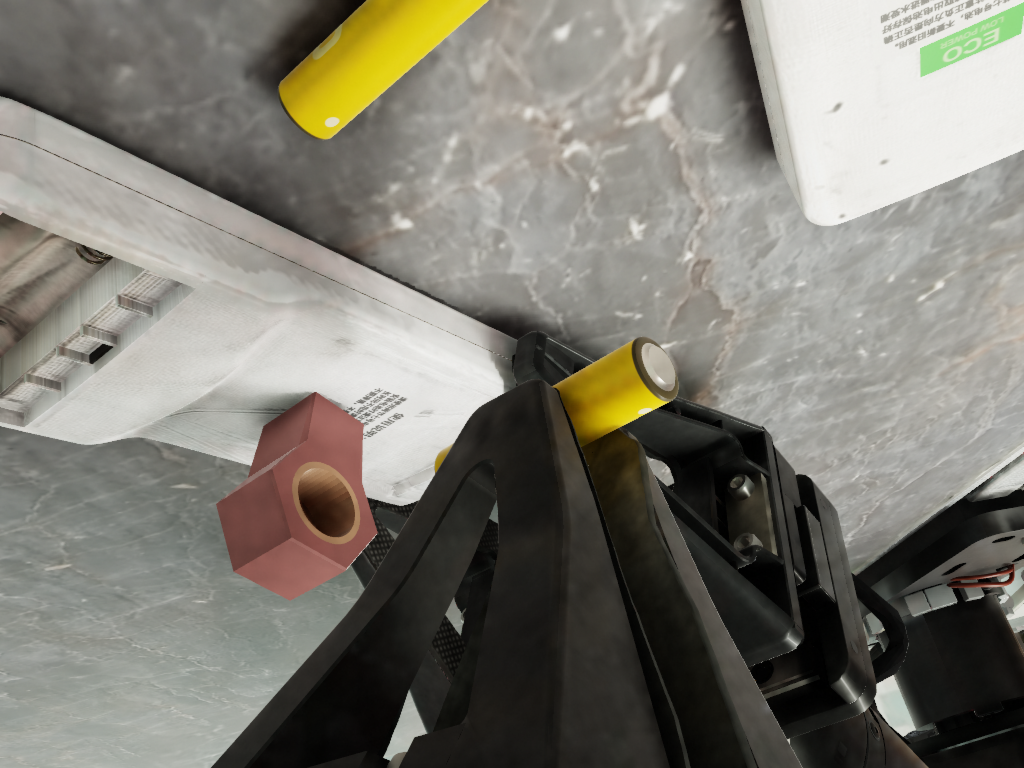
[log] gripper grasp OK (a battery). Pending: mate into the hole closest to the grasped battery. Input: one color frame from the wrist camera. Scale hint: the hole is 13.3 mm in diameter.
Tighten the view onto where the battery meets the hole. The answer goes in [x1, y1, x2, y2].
[240, 220, 690, 670]
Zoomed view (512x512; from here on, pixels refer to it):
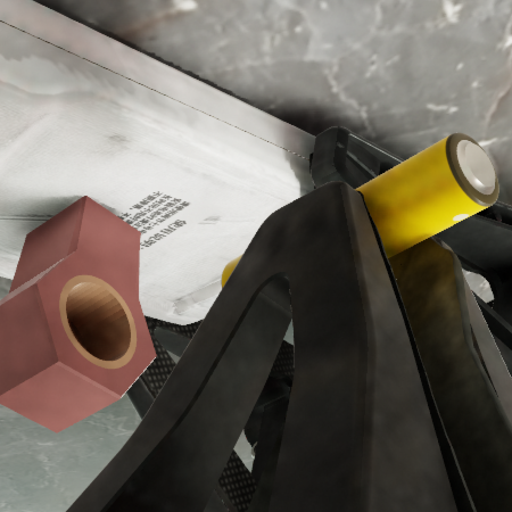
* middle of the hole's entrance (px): [99, 321]
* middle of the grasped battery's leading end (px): [240, 295]
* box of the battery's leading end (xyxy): [214, 263, 265, 327]
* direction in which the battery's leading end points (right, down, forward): [-0.71, 0.42, 0.56]
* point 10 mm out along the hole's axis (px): [143, 294]
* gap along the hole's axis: 25.4 mm
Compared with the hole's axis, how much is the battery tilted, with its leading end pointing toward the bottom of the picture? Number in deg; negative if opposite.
0
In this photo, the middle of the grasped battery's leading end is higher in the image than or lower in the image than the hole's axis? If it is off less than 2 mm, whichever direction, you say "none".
lower
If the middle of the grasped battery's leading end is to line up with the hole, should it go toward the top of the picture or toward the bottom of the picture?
up
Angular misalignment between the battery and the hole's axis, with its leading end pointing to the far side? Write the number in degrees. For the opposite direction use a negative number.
+7
